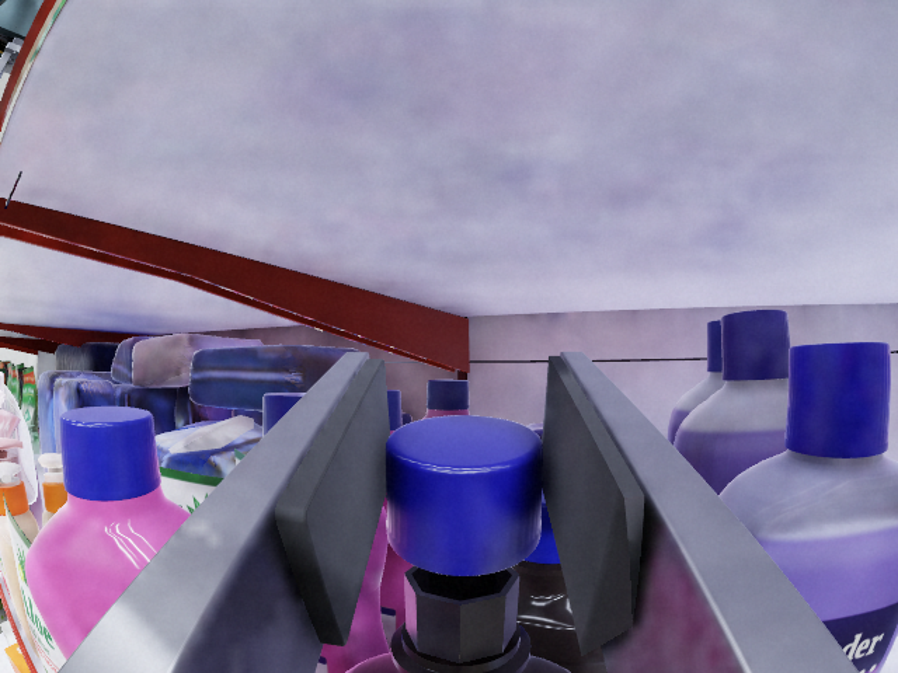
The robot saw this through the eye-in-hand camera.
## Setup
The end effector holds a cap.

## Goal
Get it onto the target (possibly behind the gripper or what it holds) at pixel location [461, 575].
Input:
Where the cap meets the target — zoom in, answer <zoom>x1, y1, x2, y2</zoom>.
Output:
<zoom>270, 300, 610, 640</zoom>
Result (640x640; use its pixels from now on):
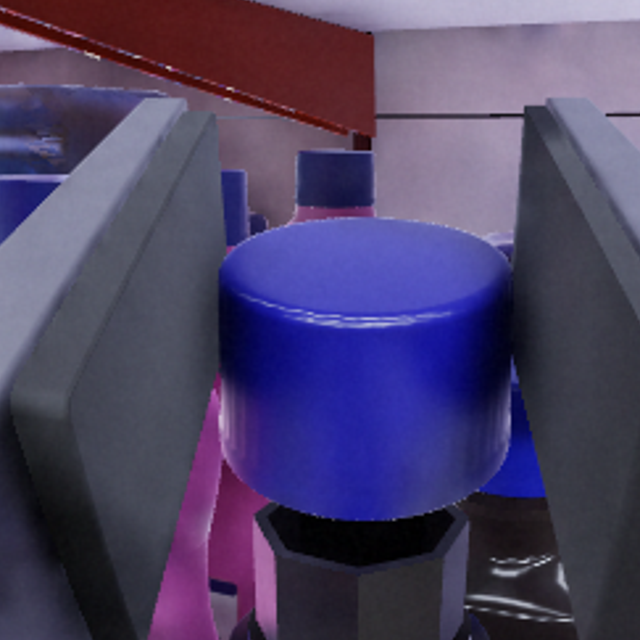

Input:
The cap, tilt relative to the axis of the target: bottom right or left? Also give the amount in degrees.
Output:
0 degrees

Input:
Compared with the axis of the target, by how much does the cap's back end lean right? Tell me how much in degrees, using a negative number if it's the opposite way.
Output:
0

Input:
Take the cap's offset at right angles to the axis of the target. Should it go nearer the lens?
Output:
No

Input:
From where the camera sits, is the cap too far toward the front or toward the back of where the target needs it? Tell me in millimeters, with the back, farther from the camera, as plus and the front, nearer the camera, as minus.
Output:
-3 mm

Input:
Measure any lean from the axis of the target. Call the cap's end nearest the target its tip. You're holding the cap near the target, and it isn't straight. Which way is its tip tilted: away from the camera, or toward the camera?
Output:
away

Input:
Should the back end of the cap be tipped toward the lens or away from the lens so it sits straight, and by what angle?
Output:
Away from the lens, 11°

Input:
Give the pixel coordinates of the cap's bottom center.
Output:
(365, 433)

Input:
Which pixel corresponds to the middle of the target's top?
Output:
(361, 518)

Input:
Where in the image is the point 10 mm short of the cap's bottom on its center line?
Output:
(365, 346)

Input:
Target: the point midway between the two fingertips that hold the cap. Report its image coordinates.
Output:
(366, 220)

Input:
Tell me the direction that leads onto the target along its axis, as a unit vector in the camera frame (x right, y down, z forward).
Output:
[0.00, 1.00, -0.07]

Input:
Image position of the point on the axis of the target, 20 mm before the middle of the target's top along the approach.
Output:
(363, 346)

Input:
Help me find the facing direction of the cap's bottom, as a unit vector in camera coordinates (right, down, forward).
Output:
[0.01, 0.99, 0.12]

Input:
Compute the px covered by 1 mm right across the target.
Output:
9.4

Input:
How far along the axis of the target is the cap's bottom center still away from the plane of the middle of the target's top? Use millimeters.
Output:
12 mm

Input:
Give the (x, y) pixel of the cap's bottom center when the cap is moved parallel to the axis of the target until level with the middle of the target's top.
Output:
(363, 532)

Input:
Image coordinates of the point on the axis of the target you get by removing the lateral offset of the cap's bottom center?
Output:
(362, 422)
